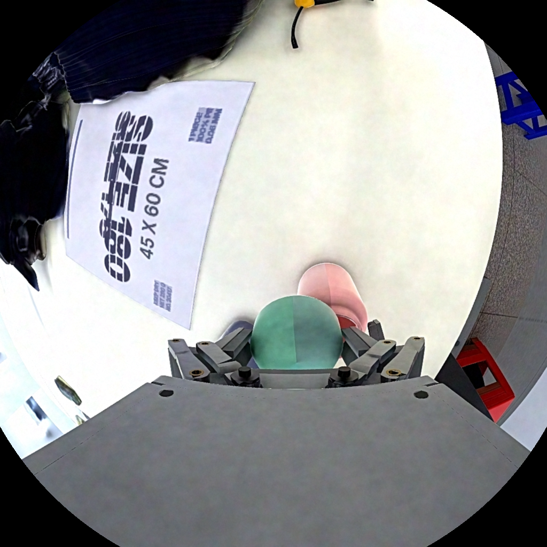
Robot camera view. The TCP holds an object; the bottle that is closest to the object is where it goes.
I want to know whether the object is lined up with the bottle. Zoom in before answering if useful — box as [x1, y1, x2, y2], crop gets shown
[190, 220, 400, 430]
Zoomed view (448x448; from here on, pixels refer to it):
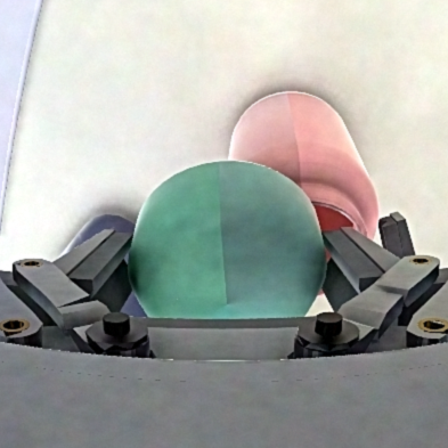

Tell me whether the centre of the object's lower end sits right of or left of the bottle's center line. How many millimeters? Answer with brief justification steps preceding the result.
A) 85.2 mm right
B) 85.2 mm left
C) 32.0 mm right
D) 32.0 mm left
Leading end at (227, 237), bottle at (303, 253)
Gap along the axis ≈ 7.7 mm
Pushed straight on, it lands at (228, 227)
Its miss has a component of 75.2 px left
Scale that way ≈ 2.35 px/mm
Offset = 75.2 / 2.35 = 32.0 mm
Answer: D

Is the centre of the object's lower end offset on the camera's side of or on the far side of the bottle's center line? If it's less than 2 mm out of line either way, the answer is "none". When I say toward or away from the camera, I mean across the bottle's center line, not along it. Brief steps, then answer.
Leading end at (227, 237), bottle at (303, 253)
Gap along the axis ≈ 7.7 mm
Pushed straight on, it lands at (228, 227)
Its miss has a component of 27.2 px towards the camera
Scale that way ≈ 1.92 px/mm
Offset = 27.2 / 1.92 = 14.2 mm
Answer: camera's side
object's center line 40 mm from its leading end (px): (227, 302)
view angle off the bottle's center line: 36°
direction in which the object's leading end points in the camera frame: [0.09, -0.32, 0.94]
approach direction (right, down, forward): [0.17, -0.32, 0.93]
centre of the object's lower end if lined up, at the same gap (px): (304, 263)
